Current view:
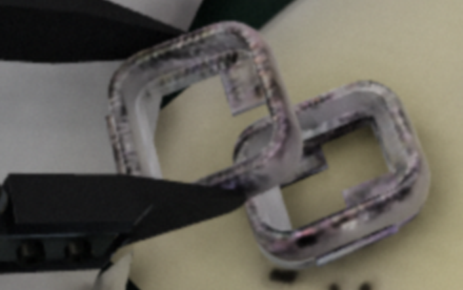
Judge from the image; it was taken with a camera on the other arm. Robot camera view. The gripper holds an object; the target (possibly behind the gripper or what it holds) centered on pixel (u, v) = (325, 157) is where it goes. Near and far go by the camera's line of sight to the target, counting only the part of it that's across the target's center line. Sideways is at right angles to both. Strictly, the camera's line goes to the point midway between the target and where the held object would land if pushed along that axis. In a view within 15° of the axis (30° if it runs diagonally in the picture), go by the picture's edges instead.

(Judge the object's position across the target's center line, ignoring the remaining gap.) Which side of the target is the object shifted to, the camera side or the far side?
The far side, 16.5 mm.
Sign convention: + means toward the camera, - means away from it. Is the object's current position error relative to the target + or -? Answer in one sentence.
The error is -.
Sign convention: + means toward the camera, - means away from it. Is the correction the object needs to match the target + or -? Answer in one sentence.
The correction is +.
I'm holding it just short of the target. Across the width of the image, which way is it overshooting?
To the left.
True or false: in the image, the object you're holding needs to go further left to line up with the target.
False
